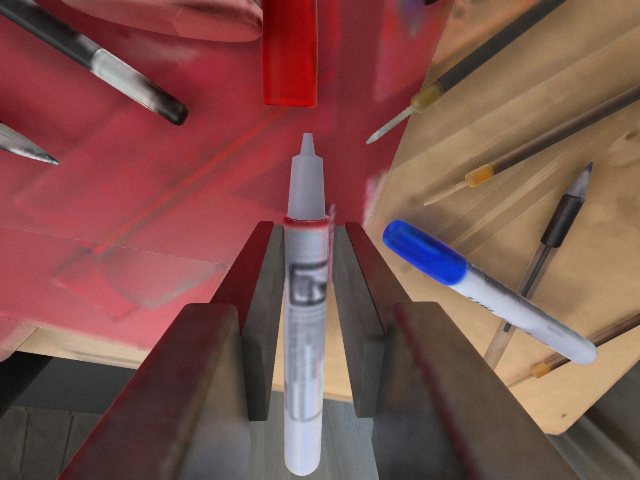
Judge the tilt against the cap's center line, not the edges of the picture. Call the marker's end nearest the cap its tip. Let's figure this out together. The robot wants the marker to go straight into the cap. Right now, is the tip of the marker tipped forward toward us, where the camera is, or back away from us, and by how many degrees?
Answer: Back away from us, 9 degrees.
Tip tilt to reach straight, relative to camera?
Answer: 9° toward the camera.
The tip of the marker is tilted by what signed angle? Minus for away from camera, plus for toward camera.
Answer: -9°
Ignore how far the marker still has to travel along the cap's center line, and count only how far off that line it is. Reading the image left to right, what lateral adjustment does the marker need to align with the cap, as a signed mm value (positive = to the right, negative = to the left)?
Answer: -5.5 mm
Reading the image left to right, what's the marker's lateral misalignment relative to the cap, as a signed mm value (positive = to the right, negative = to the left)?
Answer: +5.5 mm
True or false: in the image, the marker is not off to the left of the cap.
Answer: True
